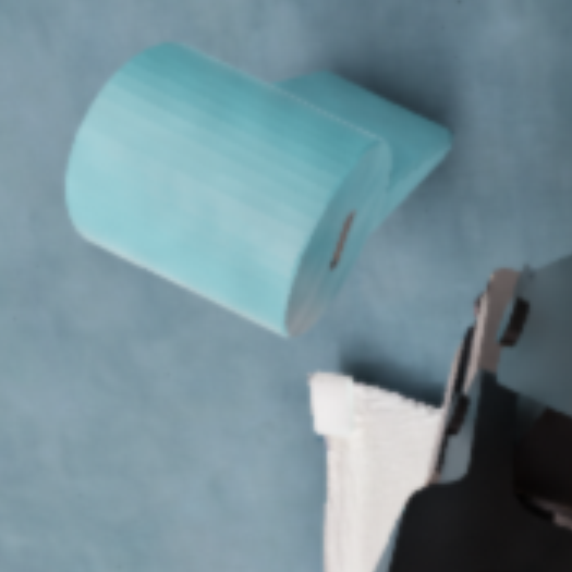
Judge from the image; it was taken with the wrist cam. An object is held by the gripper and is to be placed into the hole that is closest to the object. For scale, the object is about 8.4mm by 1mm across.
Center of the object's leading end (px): (476, 300)
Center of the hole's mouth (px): (342, 241)
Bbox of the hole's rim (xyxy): [328, 210, 355, 271]
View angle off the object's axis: 87.7°
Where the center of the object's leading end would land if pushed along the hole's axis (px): (352, 239)
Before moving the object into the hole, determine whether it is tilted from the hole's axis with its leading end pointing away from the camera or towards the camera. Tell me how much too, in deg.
Away, 0.6°
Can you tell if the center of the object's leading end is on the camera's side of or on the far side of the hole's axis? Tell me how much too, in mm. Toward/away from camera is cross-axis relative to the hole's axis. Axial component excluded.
Unclear from this view: probably between 1.0 mm to the camera's side and 9.0 mm to the far side. I'd look again from closer, or from another side.
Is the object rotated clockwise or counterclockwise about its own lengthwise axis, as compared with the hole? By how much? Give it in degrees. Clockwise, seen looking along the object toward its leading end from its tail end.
Unclear from this view: probably between 28.0° clockwise and 5.0° counterclockwise. I'd look again from closer, or from another side.
